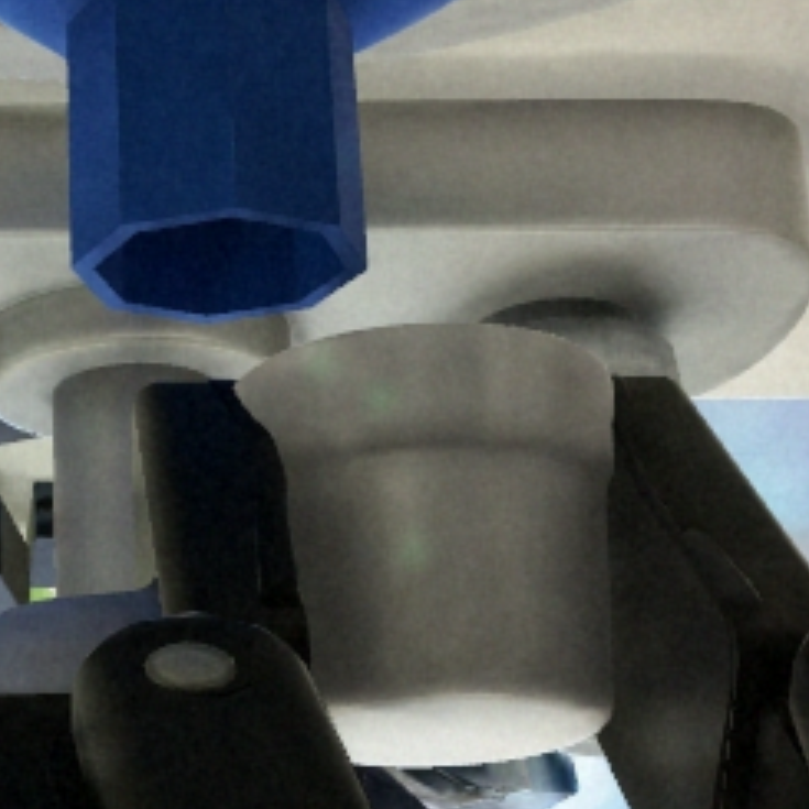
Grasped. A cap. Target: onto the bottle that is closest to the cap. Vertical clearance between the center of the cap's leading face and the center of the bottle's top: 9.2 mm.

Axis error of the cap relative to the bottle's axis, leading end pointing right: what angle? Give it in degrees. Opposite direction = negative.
0

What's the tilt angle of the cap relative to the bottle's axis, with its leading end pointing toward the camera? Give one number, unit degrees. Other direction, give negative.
0
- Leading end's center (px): (418, 392)
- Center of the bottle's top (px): (219, 269)
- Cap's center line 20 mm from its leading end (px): (439, 687)
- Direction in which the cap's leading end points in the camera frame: [-0.02, -0.91, 0.41]
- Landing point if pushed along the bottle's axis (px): (407, 264)
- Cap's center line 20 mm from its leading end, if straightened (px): (442, 687)
